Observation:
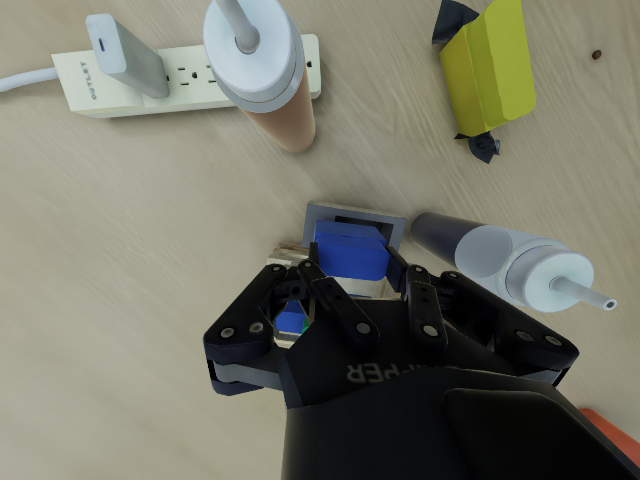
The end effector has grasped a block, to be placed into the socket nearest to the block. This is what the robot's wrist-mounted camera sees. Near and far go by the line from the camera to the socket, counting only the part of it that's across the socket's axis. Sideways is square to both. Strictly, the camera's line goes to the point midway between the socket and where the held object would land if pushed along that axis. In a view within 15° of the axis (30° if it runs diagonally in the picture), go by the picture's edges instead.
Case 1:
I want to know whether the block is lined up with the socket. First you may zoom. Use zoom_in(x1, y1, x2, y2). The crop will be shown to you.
zoom_in(270, 150, 460, 340)
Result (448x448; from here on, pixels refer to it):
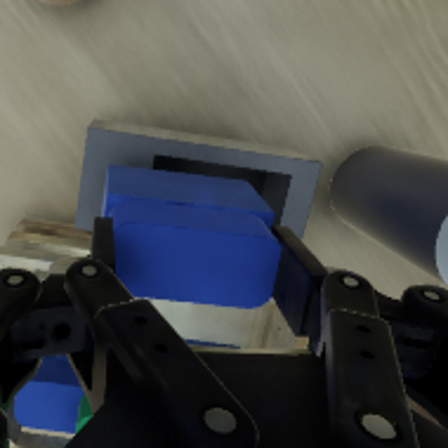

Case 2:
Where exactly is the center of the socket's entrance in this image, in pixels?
[216, 198]

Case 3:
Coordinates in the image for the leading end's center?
[172, 205]

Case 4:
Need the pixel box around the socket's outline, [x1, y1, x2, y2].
[143, 154, 292, 240]

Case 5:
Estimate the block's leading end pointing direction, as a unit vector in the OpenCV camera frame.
[-0.01, -0.38, 0.93]

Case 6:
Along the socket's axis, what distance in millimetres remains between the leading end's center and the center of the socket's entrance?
Unclear from this far: probably 1 to 24 mm. A closer look would settle it.

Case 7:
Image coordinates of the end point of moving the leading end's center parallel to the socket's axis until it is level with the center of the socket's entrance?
[171, 201]

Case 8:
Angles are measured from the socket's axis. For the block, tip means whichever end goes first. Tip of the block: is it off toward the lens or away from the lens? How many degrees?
Toward the lens, 6.6°

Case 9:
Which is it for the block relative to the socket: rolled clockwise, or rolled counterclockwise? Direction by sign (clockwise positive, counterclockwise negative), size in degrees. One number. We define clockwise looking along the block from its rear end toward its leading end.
-1.0

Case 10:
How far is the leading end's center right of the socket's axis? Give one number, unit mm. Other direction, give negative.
-18.7

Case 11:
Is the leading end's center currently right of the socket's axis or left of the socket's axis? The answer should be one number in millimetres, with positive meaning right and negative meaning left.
-18.7
